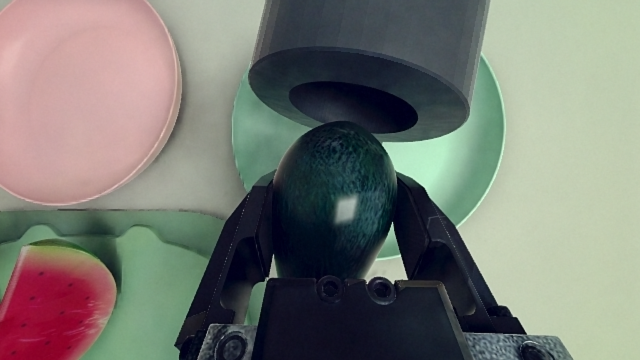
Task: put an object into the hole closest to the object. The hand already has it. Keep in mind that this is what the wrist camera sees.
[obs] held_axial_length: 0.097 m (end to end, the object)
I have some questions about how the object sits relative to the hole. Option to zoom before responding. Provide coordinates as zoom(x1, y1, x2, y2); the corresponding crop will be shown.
zoom(200, 50, 490, 340)
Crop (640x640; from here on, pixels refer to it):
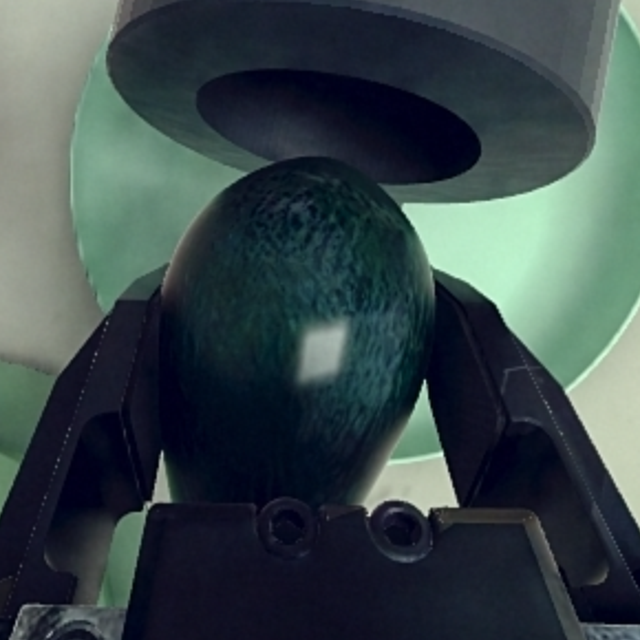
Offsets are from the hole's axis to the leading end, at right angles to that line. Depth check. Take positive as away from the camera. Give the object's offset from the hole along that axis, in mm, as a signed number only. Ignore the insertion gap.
+5.3
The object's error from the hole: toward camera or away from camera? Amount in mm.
Away from camera, 5.3 mm.
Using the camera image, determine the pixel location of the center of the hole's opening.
(333, 139)
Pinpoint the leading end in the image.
(327, 160)
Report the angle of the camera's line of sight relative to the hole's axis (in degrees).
70°
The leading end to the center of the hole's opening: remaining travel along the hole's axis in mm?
2.9 mm
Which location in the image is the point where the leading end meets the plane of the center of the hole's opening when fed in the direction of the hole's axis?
(330, 147)
